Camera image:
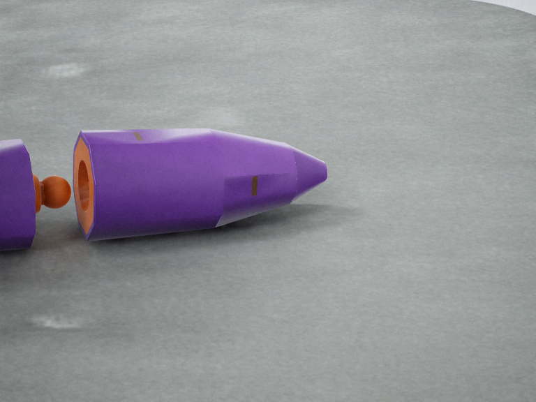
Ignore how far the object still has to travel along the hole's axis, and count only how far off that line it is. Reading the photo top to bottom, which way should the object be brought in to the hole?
Toward the top

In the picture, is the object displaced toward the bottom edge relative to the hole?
Yes

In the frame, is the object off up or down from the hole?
down
